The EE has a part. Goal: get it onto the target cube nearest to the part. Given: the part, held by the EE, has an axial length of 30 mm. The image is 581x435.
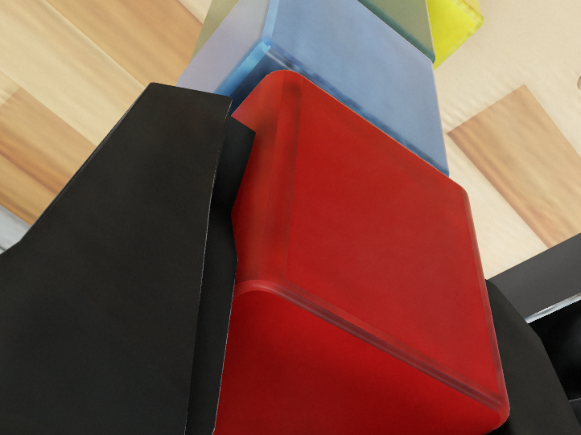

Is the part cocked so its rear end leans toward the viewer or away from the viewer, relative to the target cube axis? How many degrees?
1.6 degrees away

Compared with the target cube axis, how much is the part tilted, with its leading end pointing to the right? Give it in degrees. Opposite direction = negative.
-0.7

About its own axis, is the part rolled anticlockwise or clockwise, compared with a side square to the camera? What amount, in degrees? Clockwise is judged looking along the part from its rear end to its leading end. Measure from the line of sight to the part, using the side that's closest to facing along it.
34.7 degrees clockwise
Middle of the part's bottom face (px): [307, 205]
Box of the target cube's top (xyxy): [128, 36, 455, 299]
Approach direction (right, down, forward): [0.04, -0.64, 0.76]
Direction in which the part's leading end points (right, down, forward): [0.03, -0.67, 0.75]
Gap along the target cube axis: 2.7 mm
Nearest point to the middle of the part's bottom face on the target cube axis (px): [286, 201]
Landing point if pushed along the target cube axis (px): [308, 191]
